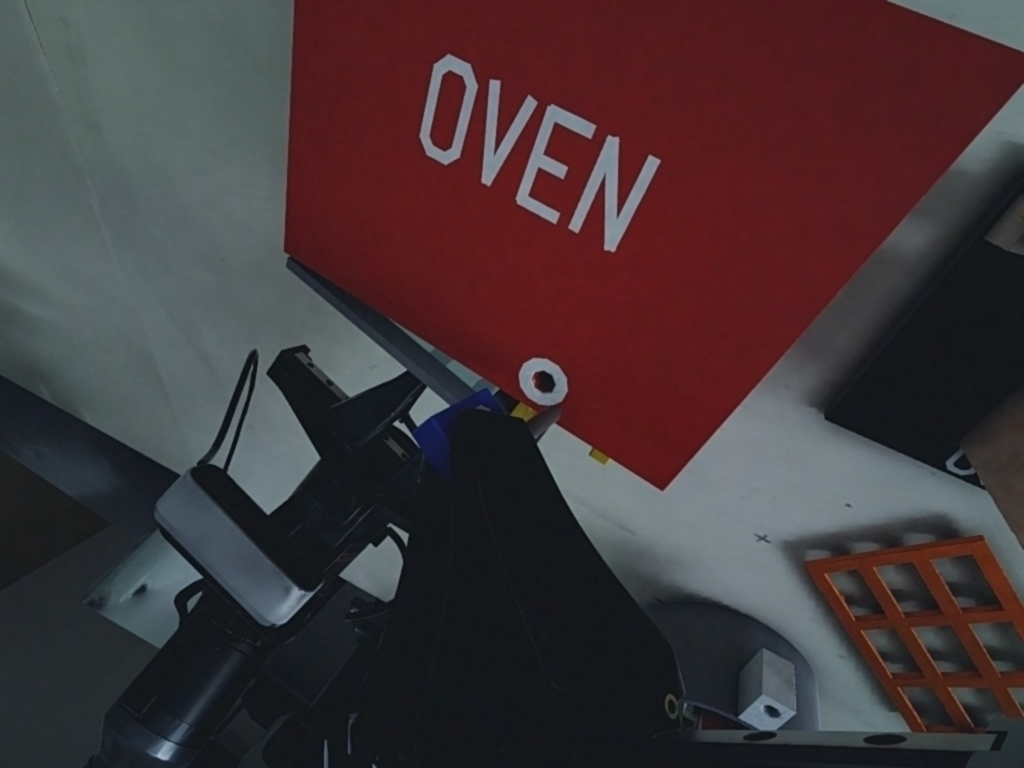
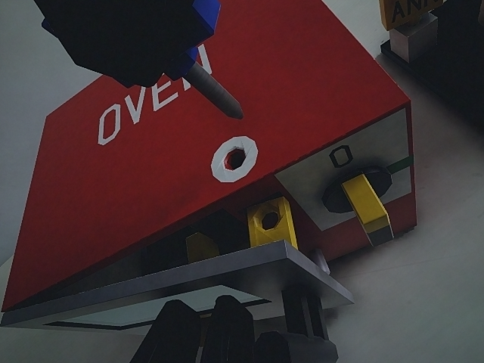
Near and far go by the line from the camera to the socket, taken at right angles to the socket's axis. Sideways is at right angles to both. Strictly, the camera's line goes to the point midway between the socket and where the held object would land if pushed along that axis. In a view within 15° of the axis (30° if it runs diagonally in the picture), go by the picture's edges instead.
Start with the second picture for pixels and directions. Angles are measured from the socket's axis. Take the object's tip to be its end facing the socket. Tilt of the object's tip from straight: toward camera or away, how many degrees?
Toward, 6.0°

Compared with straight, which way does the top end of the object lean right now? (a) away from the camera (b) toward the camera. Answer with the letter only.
a

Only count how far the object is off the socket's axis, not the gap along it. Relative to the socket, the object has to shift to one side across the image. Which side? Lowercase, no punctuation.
left

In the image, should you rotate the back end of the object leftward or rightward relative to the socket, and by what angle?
Rightward, 7.3°

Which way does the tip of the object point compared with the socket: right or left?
Right

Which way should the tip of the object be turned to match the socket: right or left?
Left
